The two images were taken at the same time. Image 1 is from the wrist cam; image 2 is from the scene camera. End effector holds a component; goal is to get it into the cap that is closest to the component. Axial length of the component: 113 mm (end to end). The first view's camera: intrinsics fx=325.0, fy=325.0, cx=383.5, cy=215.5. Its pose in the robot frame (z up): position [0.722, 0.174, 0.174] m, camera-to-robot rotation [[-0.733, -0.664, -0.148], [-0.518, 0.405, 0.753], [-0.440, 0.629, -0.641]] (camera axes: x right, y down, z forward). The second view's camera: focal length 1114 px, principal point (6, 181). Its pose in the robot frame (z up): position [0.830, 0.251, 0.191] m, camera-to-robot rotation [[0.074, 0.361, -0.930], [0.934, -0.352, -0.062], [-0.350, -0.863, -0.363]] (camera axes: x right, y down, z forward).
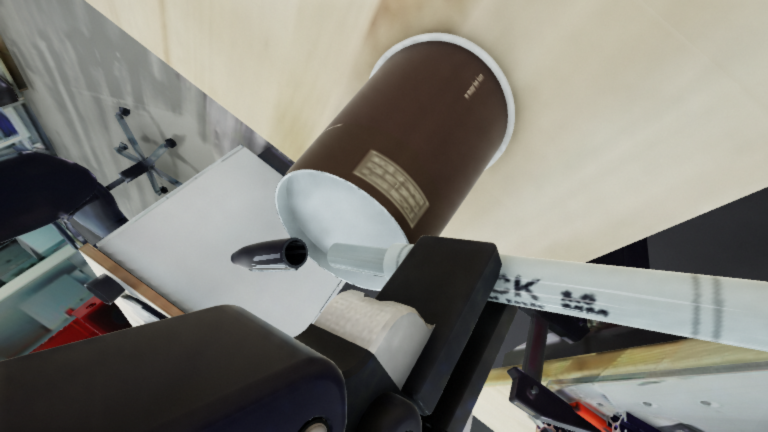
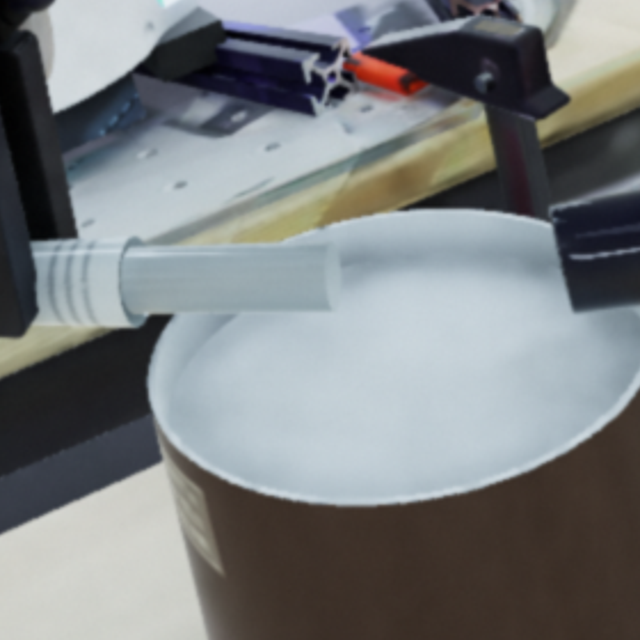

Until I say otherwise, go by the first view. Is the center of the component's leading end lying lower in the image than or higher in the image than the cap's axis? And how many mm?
Lower, 2.1 mm
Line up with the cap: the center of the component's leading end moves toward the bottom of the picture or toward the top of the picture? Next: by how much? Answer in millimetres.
Up, 2.1 mm
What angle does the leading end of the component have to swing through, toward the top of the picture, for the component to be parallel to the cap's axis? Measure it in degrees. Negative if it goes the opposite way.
-8.4
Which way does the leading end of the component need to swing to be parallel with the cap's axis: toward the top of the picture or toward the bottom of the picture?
Down
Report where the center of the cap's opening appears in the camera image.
(295, 252)
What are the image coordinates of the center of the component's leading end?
(336, 254)
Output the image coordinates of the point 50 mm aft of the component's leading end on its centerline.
(467, 273)
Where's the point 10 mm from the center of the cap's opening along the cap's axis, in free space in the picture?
(311, 251)
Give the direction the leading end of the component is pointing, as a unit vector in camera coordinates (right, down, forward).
[-0.77, -0.02, 0.64]
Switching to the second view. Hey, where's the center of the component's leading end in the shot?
(333, 276)
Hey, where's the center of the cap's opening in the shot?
(559, 260)
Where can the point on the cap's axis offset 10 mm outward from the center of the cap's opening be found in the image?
(468, 273)
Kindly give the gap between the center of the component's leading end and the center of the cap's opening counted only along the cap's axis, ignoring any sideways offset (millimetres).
25.5 mm
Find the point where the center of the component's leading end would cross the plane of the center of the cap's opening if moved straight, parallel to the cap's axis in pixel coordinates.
(555, 241)
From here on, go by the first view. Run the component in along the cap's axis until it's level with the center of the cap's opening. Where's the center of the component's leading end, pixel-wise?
(294, 258)
